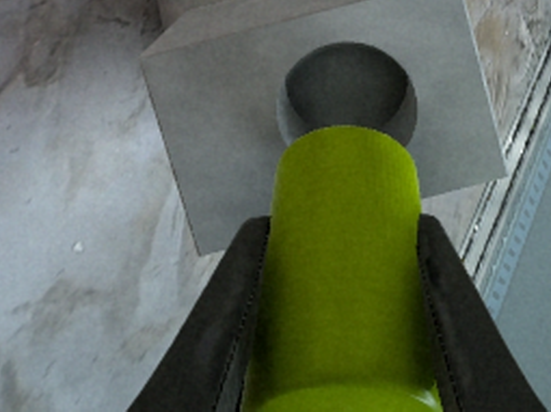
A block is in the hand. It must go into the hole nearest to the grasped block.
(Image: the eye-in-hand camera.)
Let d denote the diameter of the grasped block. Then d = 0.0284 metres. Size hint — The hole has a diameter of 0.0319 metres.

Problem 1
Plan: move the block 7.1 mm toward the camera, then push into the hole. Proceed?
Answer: No. Tilt the block's tail end 20° toward the camera, pivoting on its leading end. Then make that move, and slide it straight in.

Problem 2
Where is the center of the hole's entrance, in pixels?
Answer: (347, 110)

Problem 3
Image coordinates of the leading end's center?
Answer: (346, 172)

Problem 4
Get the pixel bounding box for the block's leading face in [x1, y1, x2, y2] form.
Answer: [276, 122, 415, 216]

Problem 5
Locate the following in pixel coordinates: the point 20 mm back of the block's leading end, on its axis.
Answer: (345, 284)

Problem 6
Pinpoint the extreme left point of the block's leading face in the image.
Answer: (276, 172)

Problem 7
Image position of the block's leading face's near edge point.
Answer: (344, 122)

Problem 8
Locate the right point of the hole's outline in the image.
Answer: (417, 109)

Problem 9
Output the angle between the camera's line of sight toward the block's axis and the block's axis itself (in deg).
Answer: 54

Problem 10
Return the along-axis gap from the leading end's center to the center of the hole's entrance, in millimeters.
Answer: 11.1

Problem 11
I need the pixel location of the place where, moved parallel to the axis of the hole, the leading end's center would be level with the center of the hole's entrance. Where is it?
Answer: (345, 141)
